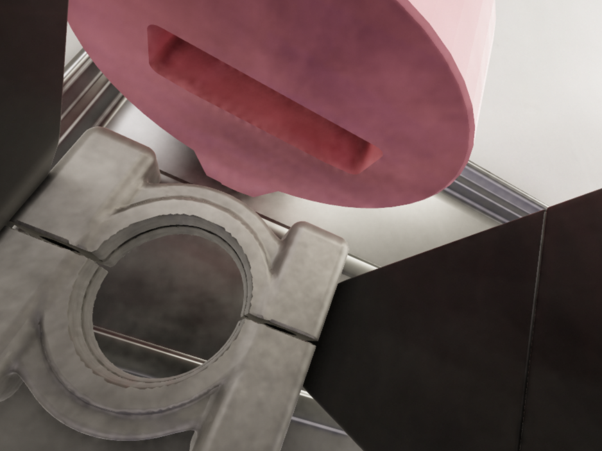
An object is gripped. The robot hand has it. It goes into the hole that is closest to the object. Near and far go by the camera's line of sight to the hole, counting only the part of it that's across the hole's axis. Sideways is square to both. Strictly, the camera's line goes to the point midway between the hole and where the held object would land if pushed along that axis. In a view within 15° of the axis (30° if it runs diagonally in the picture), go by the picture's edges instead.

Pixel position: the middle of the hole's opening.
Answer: (267, 111)
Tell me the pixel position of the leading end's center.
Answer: (228, 192)
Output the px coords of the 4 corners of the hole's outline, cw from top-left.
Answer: (146, 19), (387, 152), (354, 177), (149, 71)
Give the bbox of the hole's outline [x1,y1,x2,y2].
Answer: [146, 19, 387, 177]
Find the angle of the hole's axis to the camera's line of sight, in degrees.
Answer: 60.0
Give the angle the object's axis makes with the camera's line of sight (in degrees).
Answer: 72.2
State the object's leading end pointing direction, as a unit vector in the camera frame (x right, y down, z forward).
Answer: [0.29, -0.80, 0.52]
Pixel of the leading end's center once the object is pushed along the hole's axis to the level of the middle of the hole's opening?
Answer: (272, 113)
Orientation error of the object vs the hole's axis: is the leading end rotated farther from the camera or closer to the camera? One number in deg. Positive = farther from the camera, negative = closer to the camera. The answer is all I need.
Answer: 0.4
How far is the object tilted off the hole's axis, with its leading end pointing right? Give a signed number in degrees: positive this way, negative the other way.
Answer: 0.6
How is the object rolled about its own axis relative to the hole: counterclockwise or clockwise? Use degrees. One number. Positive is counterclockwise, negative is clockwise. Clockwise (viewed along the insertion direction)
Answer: 5.0
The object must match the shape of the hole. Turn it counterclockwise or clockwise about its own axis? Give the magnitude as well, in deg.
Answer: 5.0° clockwise
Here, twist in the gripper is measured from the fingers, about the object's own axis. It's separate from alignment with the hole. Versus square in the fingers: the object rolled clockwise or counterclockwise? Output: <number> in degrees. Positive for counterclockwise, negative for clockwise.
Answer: 15.3
